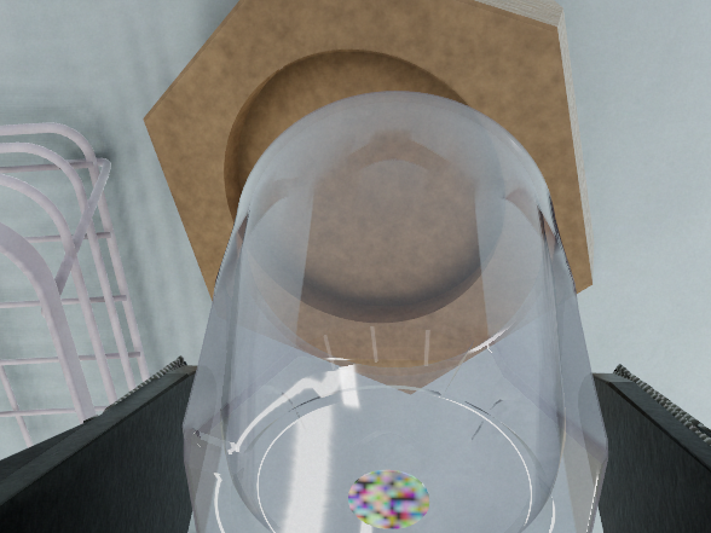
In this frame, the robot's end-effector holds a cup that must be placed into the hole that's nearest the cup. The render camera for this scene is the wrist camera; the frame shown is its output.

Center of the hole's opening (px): x=356, y=198
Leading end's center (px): x=393, y=246
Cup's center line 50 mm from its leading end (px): x=390, y=360
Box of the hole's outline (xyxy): [224, 49, 504, 322]
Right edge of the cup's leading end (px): x=553, y=252
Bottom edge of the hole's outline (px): x=354, y=320
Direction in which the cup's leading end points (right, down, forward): [0.08, -0.50, 0.86]
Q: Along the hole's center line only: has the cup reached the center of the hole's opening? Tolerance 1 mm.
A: No
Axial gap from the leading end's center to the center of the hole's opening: 26.8 mm
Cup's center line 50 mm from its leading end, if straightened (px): x=333, y=352
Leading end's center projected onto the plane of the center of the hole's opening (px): x=415, y=206
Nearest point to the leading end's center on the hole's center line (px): x=328, y=237
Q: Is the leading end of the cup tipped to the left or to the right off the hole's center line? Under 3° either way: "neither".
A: Left
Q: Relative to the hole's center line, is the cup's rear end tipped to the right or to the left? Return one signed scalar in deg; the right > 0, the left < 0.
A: 13
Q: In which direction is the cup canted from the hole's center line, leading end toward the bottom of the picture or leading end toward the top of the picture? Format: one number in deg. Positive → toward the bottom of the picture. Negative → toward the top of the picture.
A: 0
